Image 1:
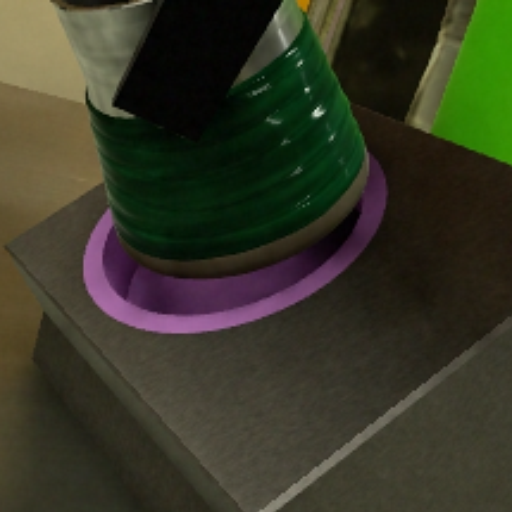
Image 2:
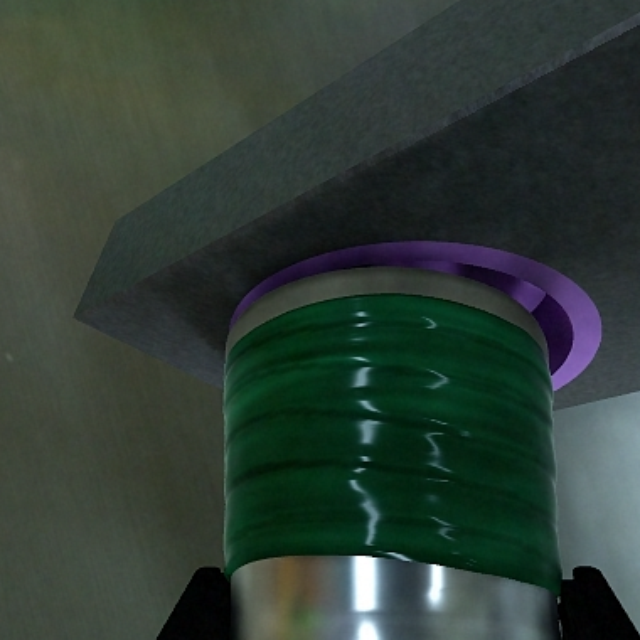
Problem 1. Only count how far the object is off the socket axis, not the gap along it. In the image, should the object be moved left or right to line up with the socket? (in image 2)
Right

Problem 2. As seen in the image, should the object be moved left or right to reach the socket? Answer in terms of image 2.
Right

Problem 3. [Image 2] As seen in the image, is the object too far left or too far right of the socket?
Too far left

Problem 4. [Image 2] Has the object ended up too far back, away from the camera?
No
